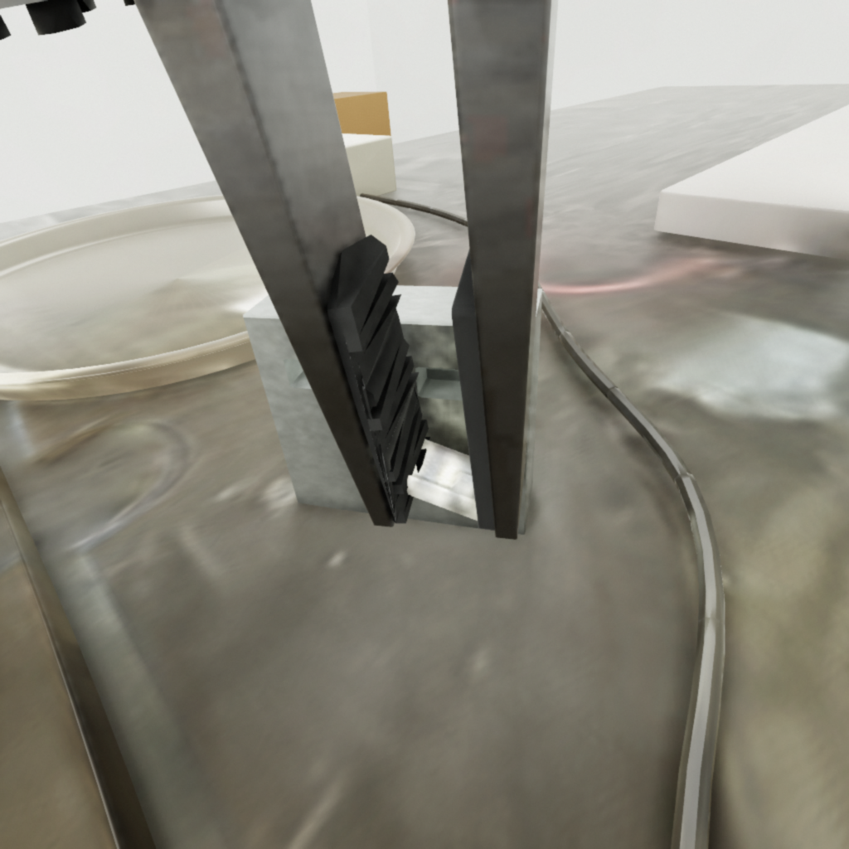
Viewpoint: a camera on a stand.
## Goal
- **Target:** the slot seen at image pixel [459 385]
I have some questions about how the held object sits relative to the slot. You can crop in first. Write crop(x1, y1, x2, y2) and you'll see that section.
crop(340, 330, 570, 560)
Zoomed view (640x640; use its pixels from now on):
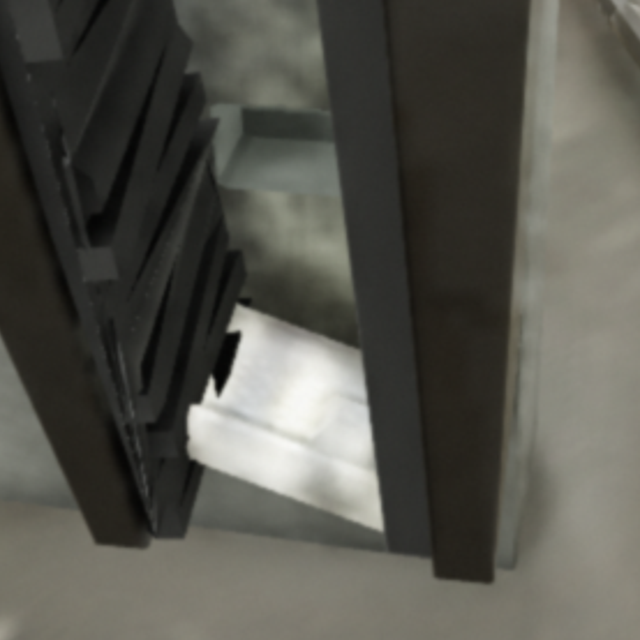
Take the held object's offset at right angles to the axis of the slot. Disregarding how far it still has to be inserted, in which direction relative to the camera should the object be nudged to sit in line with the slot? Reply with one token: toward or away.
toward
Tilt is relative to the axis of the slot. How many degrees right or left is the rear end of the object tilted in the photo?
2° right.
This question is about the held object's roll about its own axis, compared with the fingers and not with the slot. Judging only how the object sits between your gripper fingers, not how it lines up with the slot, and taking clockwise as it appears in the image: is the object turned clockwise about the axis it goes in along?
Yes
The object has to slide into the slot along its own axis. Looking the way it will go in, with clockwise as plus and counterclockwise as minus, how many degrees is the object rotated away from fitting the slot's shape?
+21°
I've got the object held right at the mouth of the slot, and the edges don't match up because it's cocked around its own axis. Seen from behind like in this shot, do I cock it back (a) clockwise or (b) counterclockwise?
b
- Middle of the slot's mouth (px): (334, 154)
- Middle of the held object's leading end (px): (323, 354)
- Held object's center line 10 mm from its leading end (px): (297, 446)
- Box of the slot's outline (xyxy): [209, 102, 460, 206]
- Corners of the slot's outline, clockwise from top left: (209, 102), (460, 118), (459, 206), (217, 187)
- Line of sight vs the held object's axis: 41°
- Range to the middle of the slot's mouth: 11.1 cm
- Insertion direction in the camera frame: [0.26, -0.57, 0.78]
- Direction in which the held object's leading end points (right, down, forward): [0.23, -0.58, 0.78]
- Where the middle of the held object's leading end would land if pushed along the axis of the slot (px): (348, 281)
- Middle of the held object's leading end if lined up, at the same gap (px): (306, 223)
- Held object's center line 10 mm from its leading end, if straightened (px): (292, 445)
